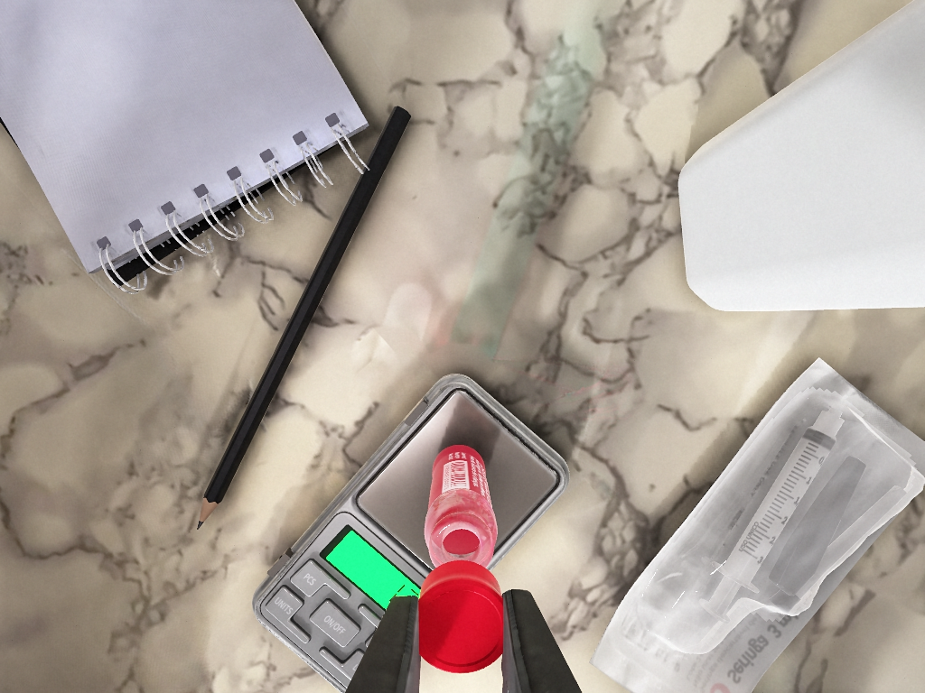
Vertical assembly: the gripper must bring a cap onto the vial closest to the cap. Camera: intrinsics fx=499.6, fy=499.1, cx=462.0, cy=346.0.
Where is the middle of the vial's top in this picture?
(461, 549)

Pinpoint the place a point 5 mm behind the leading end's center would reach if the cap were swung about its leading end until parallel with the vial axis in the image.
(460, 612)

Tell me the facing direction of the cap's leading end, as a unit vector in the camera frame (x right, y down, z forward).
[-0.01, -0.12, 0.99]

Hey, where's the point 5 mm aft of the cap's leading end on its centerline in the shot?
(460, 614)

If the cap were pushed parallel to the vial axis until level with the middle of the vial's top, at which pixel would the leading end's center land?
(459, 548)

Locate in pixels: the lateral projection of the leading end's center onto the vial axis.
(463, 598)

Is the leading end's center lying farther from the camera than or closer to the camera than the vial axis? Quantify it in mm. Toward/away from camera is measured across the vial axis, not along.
closer, 0.2 mm

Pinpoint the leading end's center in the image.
(460, 597)

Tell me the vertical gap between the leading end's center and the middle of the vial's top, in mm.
20.7 mm

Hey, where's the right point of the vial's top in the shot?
(494, 547)

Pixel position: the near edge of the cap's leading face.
(459, 559)
